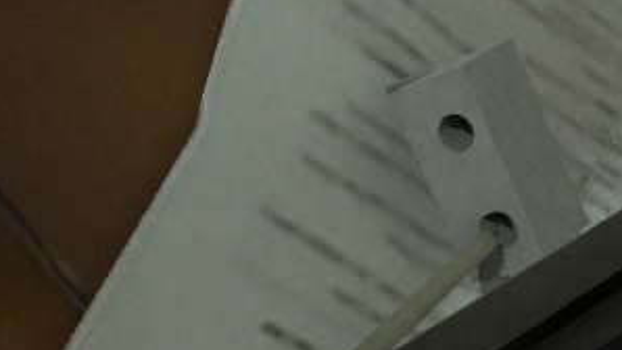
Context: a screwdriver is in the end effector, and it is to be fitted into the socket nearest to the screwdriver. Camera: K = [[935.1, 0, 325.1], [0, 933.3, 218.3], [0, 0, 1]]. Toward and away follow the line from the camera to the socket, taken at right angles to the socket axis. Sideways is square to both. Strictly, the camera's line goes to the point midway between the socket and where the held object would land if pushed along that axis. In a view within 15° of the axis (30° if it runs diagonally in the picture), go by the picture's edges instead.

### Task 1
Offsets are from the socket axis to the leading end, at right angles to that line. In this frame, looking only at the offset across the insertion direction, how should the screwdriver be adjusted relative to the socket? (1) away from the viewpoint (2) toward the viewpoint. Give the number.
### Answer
1
